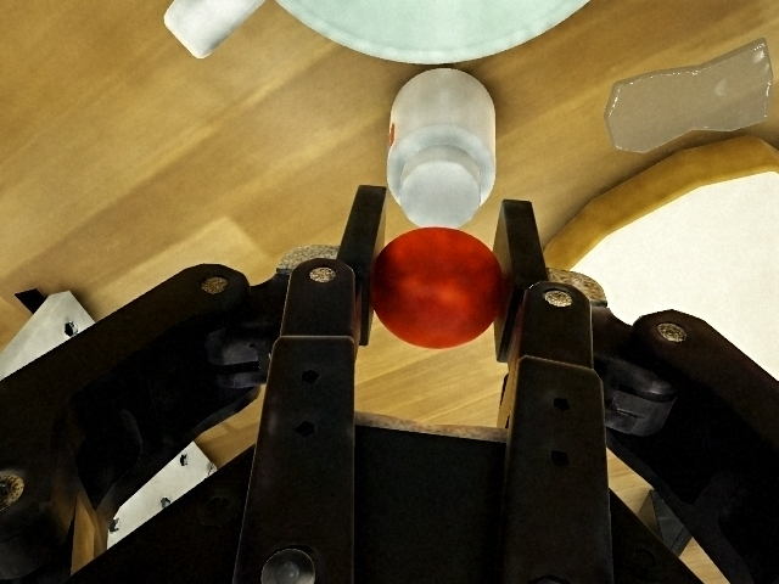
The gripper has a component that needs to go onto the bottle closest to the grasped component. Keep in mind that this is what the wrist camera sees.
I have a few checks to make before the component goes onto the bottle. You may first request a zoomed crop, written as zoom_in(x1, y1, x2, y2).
zoom_in(310, 110, 570, 370)
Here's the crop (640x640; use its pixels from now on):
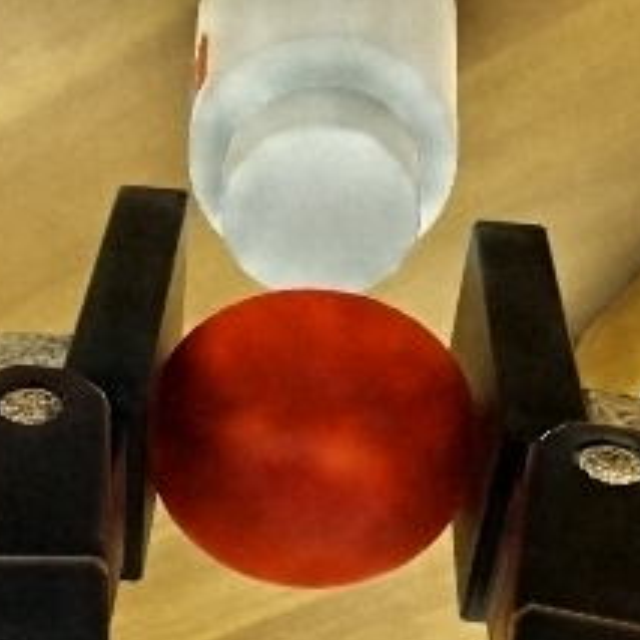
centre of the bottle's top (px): (319, 219)
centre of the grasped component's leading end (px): (311, 422)
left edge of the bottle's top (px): (216, 217)
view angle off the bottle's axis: 31 degrees
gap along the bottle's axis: 31.7 mm
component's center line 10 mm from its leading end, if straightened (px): (308, 495)
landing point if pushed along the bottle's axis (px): (317, 240)
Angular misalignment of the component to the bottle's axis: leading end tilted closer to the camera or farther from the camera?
farther
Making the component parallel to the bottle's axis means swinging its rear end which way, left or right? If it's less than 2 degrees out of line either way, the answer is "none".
none
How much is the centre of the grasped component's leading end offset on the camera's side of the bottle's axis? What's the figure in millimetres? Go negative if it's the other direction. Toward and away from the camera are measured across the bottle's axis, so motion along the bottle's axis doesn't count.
-2.6
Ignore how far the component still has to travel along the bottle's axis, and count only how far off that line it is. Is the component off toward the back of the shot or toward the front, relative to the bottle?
Toward the back
